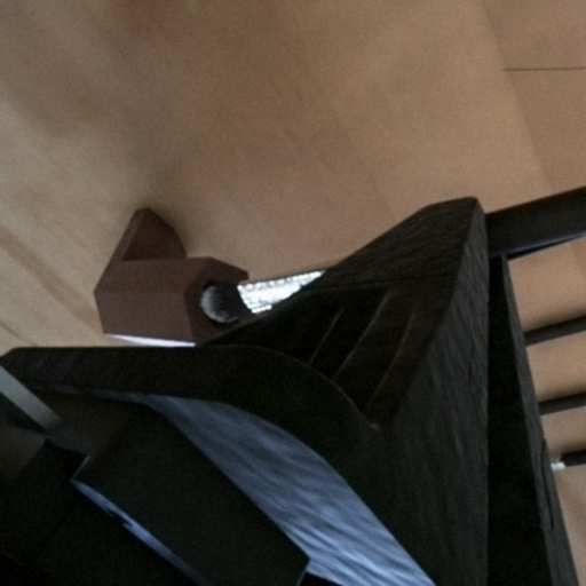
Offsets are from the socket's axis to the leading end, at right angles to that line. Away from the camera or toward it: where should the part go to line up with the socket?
Away from it
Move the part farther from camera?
Yes
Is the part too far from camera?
No
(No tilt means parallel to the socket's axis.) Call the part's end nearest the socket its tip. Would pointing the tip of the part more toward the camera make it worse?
Yes
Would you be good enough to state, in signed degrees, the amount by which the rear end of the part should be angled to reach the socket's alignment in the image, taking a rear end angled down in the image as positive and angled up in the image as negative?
+12°
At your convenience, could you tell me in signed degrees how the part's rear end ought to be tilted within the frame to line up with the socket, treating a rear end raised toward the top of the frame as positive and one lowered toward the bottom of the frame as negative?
-12°
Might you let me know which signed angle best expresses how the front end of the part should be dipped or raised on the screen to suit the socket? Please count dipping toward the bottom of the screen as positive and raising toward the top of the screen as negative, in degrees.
-12°
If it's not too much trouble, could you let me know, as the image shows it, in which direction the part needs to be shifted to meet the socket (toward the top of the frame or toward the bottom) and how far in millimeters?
Toward the top of the frame, 1.1 mm
